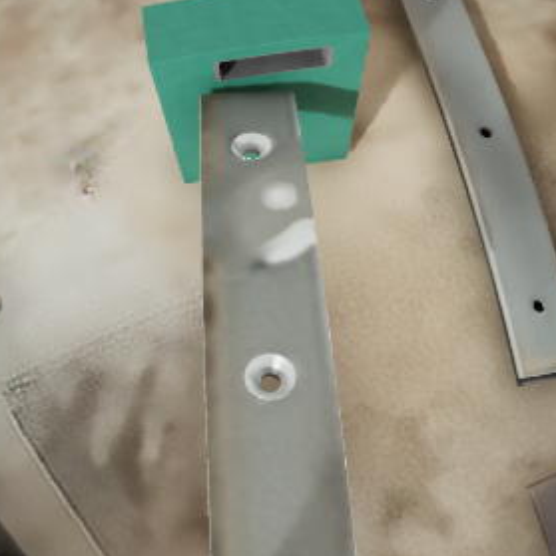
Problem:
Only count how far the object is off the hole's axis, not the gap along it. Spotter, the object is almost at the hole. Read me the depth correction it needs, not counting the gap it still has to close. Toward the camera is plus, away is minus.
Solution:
+6.3 mm
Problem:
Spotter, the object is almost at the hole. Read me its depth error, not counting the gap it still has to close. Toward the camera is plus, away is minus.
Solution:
-6.3 mm
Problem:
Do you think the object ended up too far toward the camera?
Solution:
No
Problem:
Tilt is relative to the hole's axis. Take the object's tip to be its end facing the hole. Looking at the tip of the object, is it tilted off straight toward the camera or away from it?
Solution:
Away
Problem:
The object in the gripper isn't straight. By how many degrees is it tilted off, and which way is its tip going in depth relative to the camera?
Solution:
17°, tip away from the camera
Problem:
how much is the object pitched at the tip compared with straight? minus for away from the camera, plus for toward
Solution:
-17°
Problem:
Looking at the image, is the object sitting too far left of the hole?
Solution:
Yes
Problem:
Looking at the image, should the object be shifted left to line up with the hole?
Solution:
No
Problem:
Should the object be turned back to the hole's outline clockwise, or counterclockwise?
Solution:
counterclockwise
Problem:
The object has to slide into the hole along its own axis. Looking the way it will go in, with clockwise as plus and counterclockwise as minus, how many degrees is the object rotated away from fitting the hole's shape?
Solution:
+4°
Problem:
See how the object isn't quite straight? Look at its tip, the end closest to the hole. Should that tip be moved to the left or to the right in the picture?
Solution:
Left
